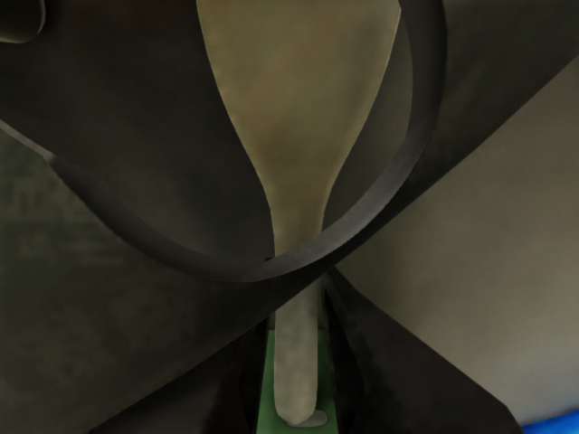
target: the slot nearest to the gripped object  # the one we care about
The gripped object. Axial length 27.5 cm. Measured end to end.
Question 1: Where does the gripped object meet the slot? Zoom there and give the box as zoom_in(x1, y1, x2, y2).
zoom_in(210, 274, 370, 434)
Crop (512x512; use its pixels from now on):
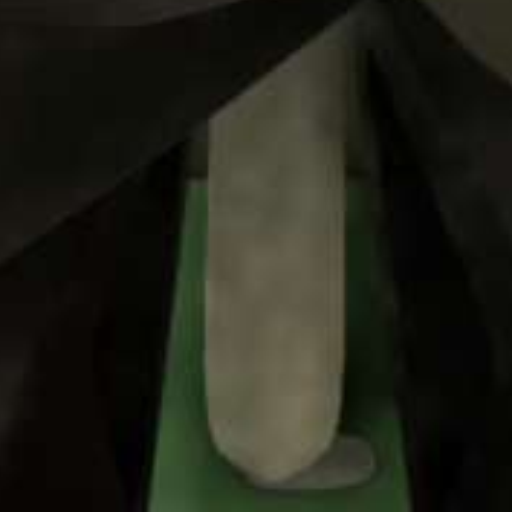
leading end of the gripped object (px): (273, 456)
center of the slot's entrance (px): (308, 461)
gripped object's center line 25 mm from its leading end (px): (274, 359)
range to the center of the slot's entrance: 18.4 cm
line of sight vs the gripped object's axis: 32°
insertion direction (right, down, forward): [0.00, 0.94, 0.34]
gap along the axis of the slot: 1.2 mm
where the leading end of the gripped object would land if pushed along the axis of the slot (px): (273, 459)
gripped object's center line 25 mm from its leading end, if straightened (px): (274, 374)
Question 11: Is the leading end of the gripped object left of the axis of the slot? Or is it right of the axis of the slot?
left
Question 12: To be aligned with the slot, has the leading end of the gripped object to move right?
yes
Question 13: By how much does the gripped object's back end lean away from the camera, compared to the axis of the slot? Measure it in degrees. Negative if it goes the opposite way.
6
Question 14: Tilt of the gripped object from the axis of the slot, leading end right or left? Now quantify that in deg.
1° right
